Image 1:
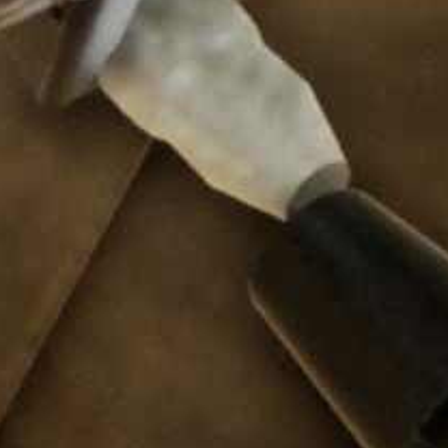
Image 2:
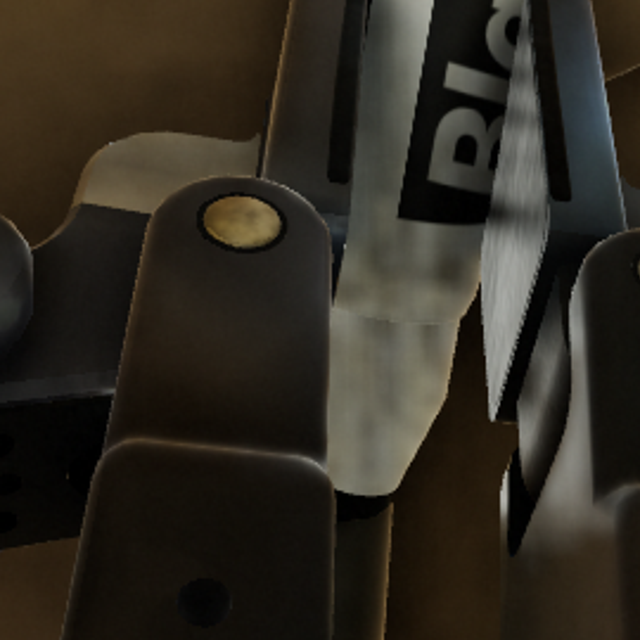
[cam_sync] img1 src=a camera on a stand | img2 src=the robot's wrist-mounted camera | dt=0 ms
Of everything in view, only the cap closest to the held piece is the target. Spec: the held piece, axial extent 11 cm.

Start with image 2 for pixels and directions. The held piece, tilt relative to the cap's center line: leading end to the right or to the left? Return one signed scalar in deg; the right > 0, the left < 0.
-1
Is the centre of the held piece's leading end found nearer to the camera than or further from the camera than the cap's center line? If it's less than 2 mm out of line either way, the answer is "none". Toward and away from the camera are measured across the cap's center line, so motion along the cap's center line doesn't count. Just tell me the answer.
Nearer
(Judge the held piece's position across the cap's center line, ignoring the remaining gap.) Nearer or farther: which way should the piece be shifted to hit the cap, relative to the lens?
Farther
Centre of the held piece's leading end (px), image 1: [318, 194]
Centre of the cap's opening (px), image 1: [309, 250]
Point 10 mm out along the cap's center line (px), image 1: [248, 189]
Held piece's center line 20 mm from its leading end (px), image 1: [202, 81]
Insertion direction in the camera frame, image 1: [0.53, 0.66, -0.53]
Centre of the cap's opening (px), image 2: [318, 492]
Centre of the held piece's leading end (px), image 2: [358, 478]
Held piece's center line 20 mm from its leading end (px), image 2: [390, 287]
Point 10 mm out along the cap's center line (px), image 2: [332, 399]
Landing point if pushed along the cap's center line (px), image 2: [353, 508]
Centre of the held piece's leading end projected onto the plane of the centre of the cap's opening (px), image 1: [339, 213]
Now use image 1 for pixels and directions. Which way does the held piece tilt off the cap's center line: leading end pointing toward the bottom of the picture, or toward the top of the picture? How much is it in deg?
1° down
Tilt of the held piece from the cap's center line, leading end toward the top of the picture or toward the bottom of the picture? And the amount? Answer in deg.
1° down
